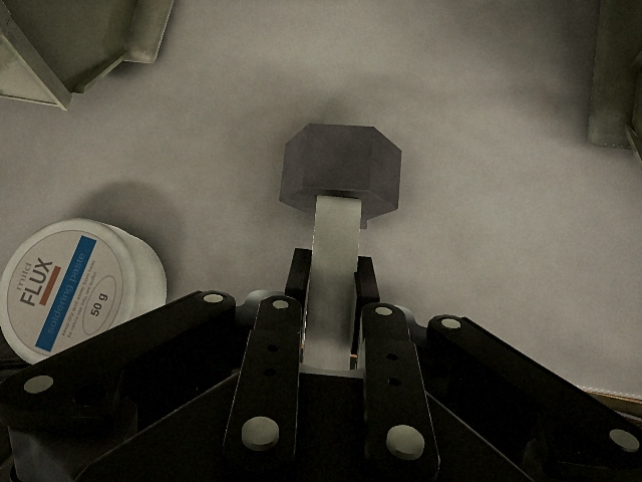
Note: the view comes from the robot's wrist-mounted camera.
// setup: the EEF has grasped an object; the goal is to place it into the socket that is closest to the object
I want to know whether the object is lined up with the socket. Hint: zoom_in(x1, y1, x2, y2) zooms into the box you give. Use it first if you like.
zoom_in(160, 120, 470, 430)
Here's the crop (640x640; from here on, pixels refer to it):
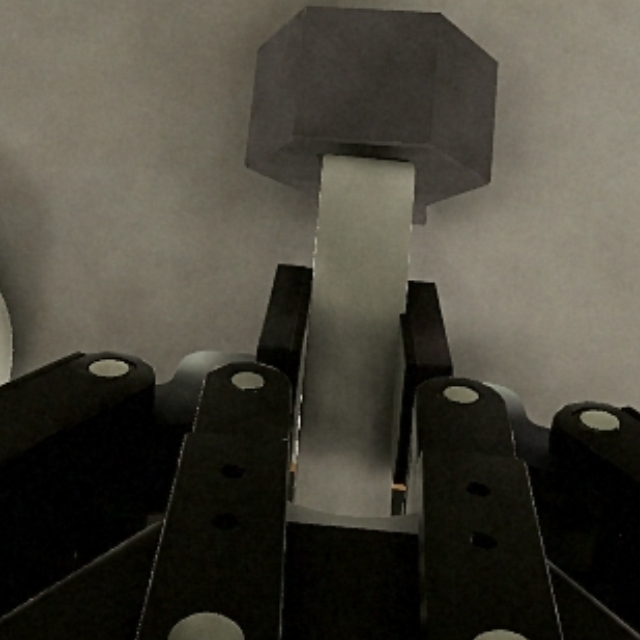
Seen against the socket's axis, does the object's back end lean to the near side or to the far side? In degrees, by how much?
Far side, 1°
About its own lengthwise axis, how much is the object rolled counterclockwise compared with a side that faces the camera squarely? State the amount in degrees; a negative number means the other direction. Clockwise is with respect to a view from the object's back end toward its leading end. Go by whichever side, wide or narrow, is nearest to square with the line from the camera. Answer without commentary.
-3
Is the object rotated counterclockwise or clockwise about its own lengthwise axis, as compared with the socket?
Clockwise
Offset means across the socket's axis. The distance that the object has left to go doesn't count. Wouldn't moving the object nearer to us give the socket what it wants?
No
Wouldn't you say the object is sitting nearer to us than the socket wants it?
Yes
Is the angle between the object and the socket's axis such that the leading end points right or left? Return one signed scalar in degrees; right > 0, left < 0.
0
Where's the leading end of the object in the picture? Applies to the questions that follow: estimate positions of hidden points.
[366, 170]
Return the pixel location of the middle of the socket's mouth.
[365, 176]
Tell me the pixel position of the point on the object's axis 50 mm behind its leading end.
[342, 449]
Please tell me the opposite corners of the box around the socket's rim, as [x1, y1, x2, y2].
[316, 153, 409, 196]
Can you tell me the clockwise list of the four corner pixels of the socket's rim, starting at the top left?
[316, 153], [409, 159], [409, 196], [328, 190]
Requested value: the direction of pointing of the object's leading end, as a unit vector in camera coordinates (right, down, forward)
[0.09, -0.98, 0.18]
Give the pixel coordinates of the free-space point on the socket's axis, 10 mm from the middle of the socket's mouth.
[361, 225]
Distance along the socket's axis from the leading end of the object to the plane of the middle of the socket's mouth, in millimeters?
2.6 mm
